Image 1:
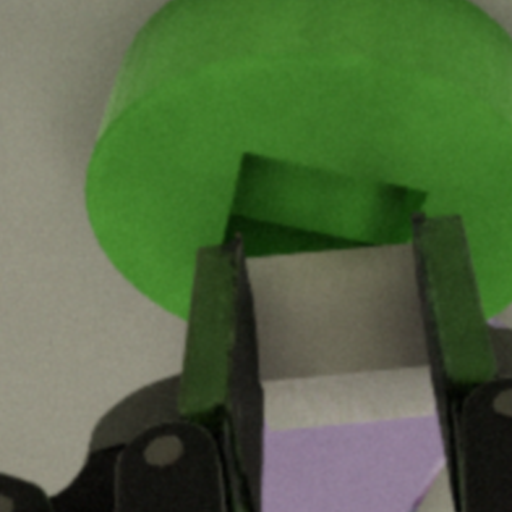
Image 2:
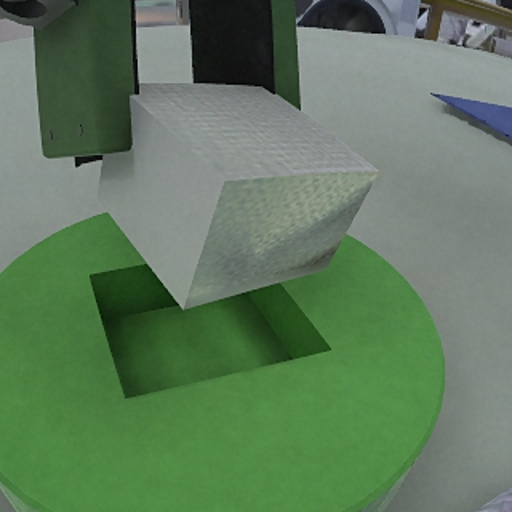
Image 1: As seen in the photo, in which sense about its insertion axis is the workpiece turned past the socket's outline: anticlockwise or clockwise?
anticlockwise

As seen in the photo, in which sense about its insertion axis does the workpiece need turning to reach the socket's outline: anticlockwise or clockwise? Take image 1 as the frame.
clockwise

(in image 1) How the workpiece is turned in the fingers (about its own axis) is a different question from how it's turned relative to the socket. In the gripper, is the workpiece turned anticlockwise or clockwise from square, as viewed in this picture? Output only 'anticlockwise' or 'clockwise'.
clockwise

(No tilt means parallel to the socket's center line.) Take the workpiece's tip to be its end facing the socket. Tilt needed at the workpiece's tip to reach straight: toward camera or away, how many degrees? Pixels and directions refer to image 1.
Away, 12.7°

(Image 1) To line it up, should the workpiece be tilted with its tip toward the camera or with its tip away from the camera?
Tilt it 12.7° with its tip away from the camera.

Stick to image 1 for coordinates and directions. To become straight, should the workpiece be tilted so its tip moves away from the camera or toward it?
It should be tilted so its tip moves away from the camera.

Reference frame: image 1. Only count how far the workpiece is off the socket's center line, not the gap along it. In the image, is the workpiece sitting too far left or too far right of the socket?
Right

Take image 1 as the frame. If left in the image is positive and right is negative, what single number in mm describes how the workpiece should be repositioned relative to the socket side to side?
+3.8 mm

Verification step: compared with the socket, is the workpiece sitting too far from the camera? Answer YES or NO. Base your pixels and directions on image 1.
NO

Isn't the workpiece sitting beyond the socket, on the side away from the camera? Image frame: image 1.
No

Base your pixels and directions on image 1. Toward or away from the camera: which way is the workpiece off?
Toward the camera

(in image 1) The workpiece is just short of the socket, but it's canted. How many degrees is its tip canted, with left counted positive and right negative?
+9.1°

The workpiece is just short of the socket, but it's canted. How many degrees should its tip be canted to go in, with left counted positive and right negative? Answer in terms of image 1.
-9.1°

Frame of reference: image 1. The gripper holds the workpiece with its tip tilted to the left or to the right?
The tip is tilted to the left.
